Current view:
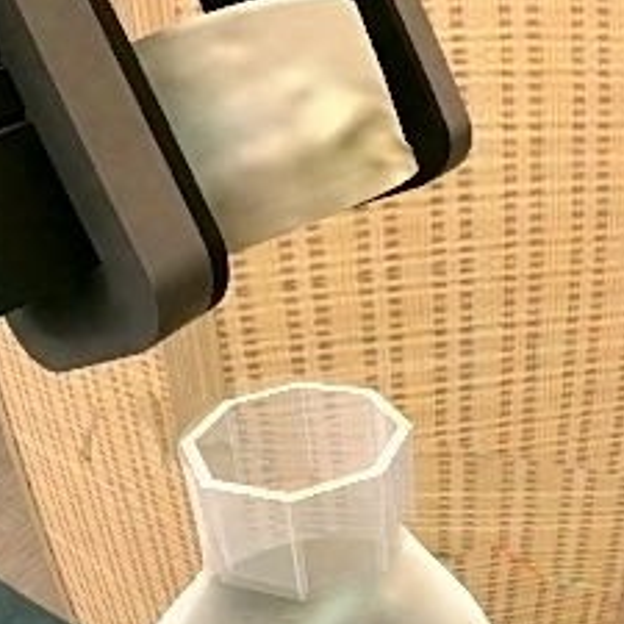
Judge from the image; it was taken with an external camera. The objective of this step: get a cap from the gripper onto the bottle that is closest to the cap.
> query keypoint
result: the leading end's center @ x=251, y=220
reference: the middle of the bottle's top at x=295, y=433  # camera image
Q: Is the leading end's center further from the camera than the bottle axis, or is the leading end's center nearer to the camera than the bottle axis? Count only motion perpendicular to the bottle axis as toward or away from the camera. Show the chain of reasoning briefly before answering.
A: Leading end at x=251, y=220, bottle at x=295, y=433
Gap along the axis ≈ 25.7 mm
Pushed straight on, it lands at x=284, y=458
Its miss has a component of 23.8 px nearer to the camera
Scale that way ≈ 4.67 px/mm
Offset = 23.8 / 4.67 = 5.1 mm
Answer: nearer
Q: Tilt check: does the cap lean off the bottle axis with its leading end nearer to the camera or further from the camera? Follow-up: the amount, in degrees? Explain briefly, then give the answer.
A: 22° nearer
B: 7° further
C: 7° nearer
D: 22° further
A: If it were straight, the cap would be seen about 77° from end-on
It's seen about 84° from end-on
Its top leans 84 - 77 = 7° further from the camera, so its leading end points nearer to the camera
Answer: C
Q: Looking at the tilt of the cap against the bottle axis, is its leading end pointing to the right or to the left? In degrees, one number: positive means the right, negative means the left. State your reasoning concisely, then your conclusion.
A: Leading end at x=251, y=220
10 mm back along its center line: x=212, y=119
If it were straight, that would be at x=236, y=113
The difference has a component of 24.4 px to the left
At about 11.31 px/mm, that's 24.4 / 11.31 = 2.2 mm
Its top leans asin(2.2 / 10) = 13° that way, so its leading end points to the right
Answer: 13
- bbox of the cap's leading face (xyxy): [91, 165, 417, 291]
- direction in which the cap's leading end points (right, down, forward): [0.33, 0.86, 0.40]
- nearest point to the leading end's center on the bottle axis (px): x=265, y=207
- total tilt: 14°
